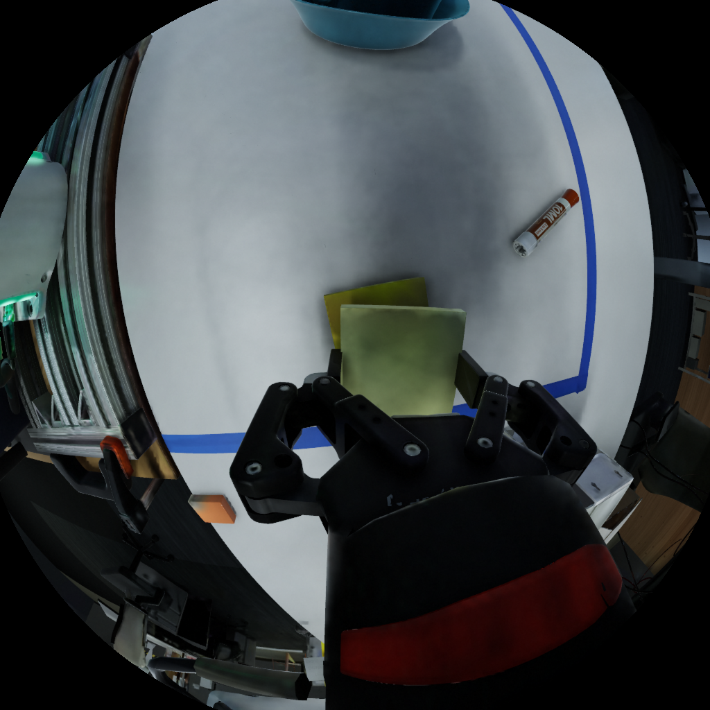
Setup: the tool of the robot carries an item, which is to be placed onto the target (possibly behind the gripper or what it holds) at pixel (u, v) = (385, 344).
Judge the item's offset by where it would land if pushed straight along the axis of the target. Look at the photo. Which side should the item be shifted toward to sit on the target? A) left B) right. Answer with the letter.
A

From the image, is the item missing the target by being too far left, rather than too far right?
No

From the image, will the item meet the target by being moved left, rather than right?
Yes

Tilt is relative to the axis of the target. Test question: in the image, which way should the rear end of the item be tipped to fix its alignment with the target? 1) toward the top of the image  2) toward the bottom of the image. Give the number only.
1

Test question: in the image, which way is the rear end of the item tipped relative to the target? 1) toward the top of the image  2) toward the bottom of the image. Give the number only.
2

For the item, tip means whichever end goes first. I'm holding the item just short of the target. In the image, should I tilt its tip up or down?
Down

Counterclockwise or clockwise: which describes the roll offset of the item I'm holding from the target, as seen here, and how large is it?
Clockwise, 12°.

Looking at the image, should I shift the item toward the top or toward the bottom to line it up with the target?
Shift it toward the top of the image.

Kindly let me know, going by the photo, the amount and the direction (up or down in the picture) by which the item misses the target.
Down, 5 mm

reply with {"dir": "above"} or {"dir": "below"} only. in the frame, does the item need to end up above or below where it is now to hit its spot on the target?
{"dir": "above"}

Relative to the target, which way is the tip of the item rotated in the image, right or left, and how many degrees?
Right, 5 degrees

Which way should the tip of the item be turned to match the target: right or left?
Left
